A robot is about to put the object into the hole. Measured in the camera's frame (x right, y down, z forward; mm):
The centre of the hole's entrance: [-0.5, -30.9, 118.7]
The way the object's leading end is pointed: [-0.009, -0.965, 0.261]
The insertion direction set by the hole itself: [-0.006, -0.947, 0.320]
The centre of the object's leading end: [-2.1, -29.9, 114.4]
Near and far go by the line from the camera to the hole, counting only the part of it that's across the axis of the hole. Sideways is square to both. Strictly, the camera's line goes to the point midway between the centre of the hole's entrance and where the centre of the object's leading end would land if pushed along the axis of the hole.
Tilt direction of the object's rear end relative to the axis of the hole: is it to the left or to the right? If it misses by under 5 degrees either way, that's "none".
none
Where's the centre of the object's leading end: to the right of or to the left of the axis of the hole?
Left
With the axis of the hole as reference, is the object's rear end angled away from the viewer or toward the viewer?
Away
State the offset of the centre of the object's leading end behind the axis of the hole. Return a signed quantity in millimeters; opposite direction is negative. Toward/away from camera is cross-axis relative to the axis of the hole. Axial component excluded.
-3.8
